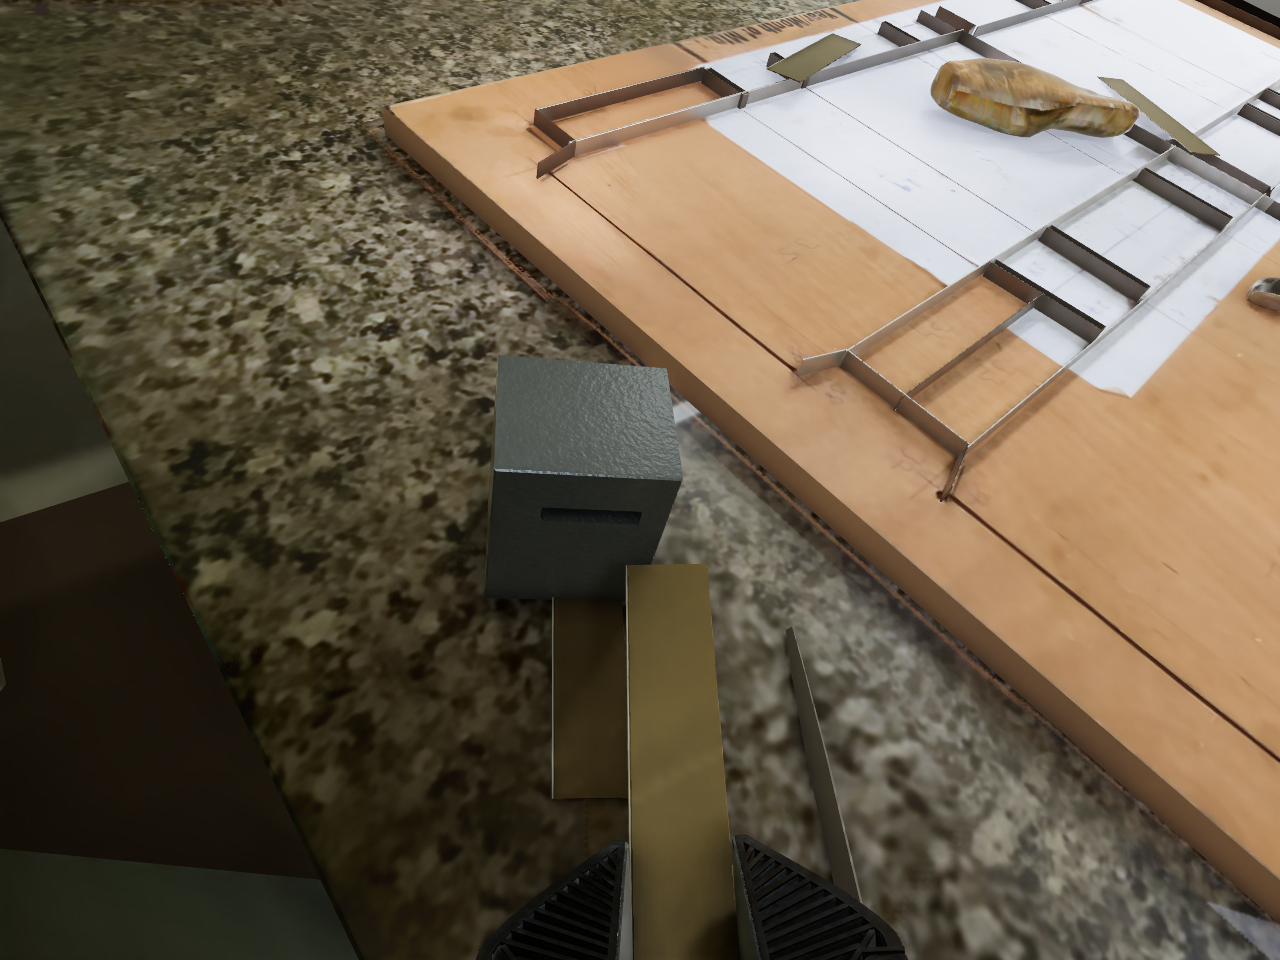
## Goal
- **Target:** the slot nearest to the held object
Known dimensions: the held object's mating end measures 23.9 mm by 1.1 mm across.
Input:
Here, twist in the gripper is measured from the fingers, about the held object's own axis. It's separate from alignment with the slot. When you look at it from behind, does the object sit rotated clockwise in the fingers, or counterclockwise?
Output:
clockwise
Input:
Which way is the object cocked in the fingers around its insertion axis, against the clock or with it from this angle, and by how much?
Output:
With the clock, 3°
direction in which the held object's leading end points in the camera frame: [-0.02, -0.79, 0.61]
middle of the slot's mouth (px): (591, 516)
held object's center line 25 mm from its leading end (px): (670, 643)
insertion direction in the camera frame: [-0.08, -0.79, 0.61]
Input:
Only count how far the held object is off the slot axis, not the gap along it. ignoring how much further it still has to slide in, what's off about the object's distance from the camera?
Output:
it's too far
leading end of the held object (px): (666, 565)
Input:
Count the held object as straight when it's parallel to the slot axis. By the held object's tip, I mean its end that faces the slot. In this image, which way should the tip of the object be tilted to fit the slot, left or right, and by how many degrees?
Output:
Left, 4 degrees
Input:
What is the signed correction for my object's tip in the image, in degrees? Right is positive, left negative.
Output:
-4°
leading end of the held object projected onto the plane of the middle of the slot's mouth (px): (661, 528)
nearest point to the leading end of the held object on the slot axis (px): (593, 554)
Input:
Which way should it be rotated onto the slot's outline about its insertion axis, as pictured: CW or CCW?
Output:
CW
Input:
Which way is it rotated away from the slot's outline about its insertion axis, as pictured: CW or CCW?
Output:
CCW
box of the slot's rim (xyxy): [540, 507, 641, 524]
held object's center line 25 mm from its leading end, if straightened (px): (675, 643)
